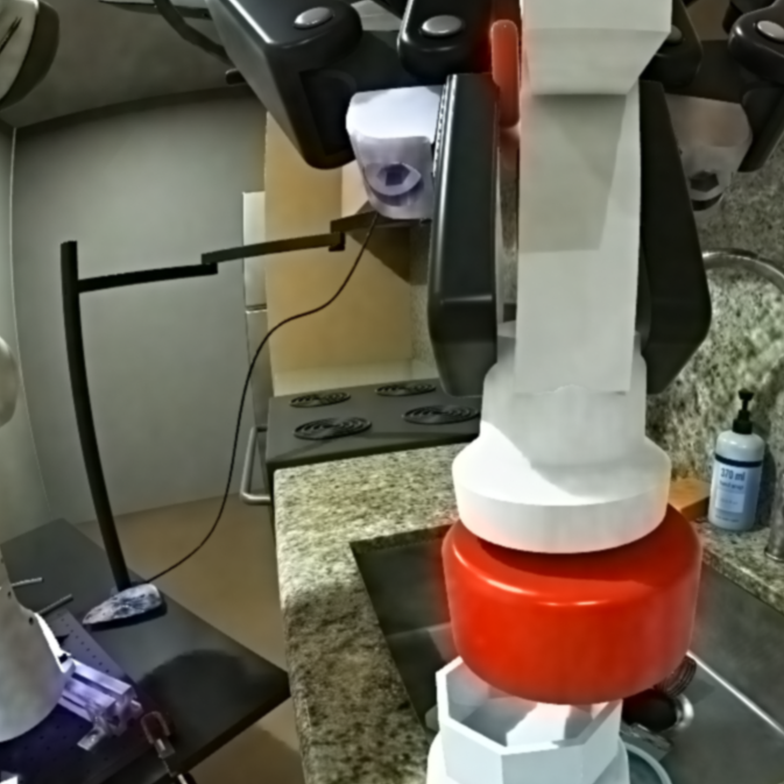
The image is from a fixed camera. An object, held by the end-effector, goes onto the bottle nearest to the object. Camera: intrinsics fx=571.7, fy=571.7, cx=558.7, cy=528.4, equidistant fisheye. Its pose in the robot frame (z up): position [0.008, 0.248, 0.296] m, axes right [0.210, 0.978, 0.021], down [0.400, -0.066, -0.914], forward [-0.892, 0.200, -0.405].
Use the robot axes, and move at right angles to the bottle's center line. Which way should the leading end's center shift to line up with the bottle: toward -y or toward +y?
-y
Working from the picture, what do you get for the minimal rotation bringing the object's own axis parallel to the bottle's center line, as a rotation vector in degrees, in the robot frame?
[-3, -3, 0]
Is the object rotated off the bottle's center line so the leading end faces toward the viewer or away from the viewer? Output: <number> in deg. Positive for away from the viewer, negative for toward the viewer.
3
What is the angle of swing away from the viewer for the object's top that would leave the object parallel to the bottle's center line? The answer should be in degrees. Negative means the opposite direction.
3
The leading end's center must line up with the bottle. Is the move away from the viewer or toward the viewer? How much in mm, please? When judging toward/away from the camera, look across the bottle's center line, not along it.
toward, 2.6 mm
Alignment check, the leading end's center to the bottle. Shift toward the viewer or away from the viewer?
toward
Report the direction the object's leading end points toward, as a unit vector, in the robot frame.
[-0.05, 0.05, -1.00]
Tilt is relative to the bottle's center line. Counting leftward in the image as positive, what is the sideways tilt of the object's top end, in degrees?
2°
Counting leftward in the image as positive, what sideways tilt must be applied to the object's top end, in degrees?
-2°
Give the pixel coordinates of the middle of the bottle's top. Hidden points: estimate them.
[526, 687]
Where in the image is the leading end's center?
[572, 621]
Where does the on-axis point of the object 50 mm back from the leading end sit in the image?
[570, 231]
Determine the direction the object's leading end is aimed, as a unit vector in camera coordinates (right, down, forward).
[0.01, 0.89, 0.46]
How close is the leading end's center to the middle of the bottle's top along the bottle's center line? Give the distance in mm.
9.9 mm
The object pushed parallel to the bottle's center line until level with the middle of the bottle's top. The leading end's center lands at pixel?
[570, 676]
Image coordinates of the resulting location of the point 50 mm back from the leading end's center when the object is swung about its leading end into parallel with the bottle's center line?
[584, 233]
